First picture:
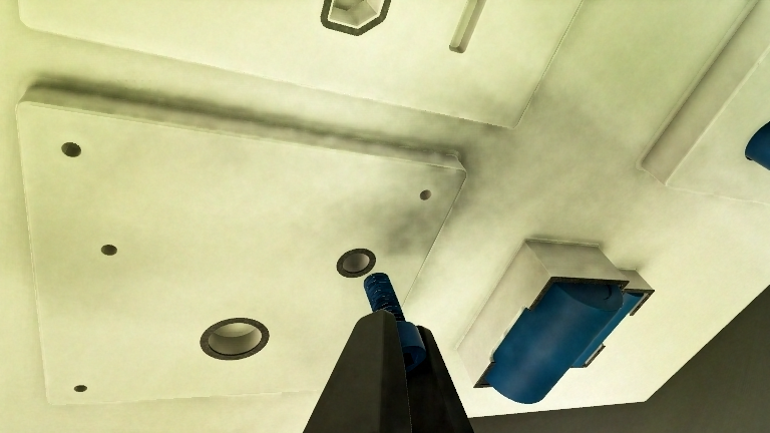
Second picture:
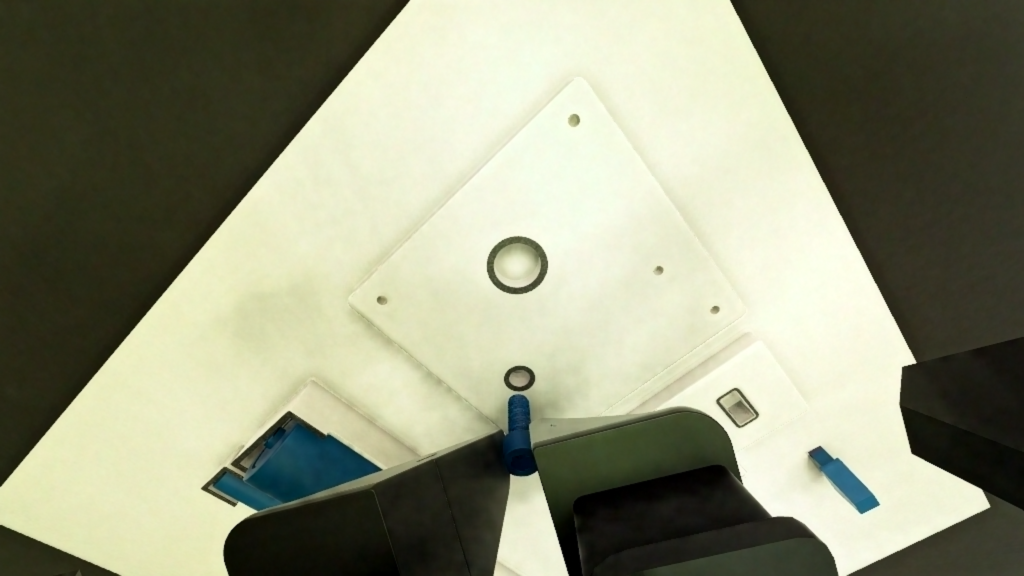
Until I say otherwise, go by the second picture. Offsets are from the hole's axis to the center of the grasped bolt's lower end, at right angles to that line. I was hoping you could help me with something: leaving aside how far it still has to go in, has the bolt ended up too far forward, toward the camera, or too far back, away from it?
back
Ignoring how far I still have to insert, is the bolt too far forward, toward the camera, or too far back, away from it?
It's too far back.
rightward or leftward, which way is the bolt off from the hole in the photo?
leftward
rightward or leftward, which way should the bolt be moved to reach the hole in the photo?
rightward
